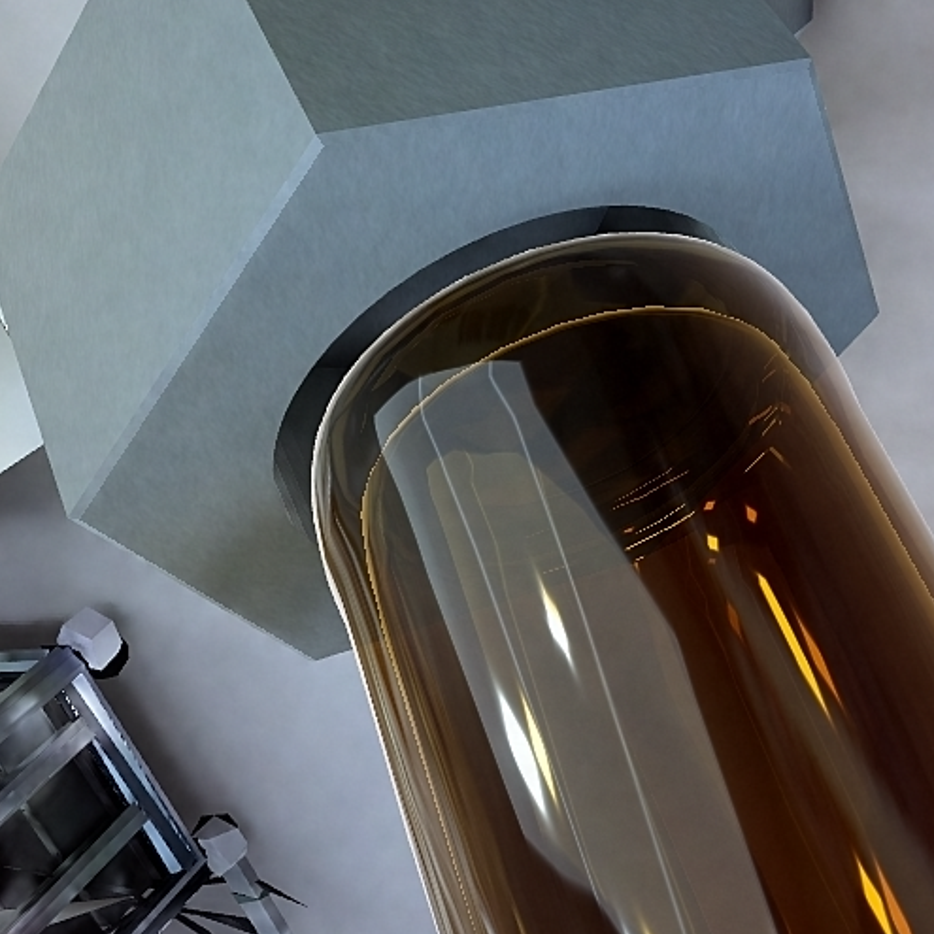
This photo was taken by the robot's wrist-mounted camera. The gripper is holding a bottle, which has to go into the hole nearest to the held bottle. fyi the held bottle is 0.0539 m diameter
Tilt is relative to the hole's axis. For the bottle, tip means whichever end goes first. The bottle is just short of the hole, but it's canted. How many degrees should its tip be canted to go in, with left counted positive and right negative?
+6°

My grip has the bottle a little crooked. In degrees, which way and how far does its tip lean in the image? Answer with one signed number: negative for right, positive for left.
-6°

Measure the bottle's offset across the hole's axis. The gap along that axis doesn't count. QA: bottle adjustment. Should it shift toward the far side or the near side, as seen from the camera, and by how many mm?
Far side, 7 mm

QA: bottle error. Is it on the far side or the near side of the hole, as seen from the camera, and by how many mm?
Near side, 7 mm

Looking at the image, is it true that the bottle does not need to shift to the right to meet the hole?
Yes
